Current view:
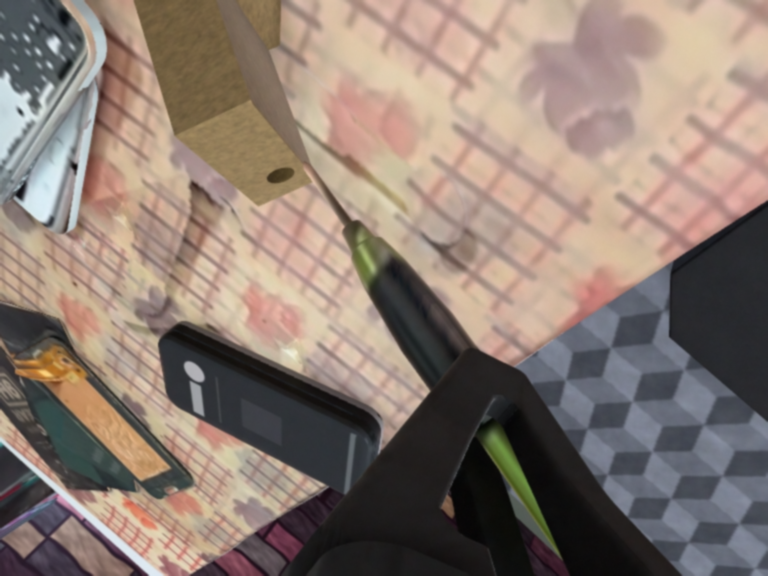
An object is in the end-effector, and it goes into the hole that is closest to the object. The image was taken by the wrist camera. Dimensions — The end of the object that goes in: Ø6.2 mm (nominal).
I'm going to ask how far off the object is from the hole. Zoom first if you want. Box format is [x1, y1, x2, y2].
[220, 110, 410, 300]
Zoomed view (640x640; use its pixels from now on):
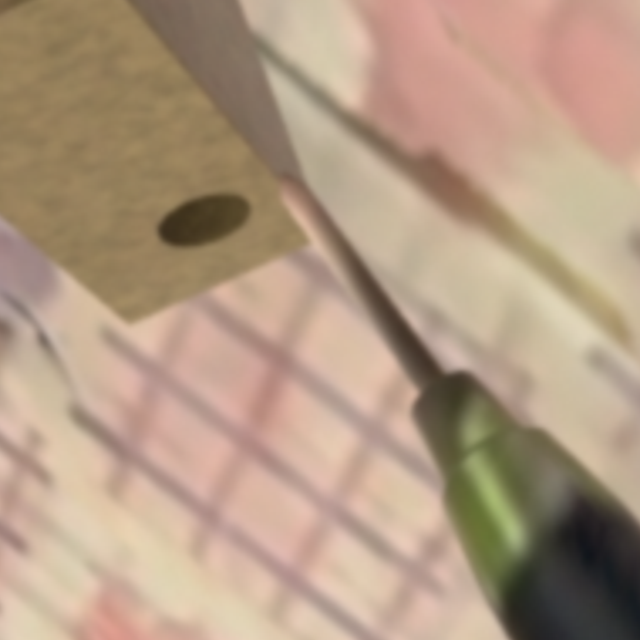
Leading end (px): (282, 176)
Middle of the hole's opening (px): (204, 220)
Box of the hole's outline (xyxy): [157, 193, 250, 247]
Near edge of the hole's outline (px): (195, 198)
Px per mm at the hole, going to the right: 12.0
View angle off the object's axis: 49°
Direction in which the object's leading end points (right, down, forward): [-0.51, -0.72, 0.47]
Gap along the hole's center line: 0.0020 m
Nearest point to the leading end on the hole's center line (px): (211, 240)
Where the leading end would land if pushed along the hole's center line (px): (275, 155)

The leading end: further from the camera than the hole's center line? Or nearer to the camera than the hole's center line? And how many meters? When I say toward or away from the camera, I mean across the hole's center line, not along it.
0.0065 m nearer

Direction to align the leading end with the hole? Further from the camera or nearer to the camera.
Further

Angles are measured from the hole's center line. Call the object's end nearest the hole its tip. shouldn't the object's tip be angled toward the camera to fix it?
yes

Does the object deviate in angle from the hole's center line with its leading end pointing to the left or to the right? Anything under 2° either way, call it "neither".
Left

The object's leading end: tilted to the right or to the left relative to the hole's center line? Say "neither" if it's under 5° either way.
Left

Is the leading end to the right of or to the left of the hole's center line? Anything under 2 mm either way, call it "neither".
Right

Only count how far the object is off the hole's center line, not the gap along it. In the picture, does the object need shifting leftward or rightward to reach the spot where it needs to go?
It needs shifting leftward.
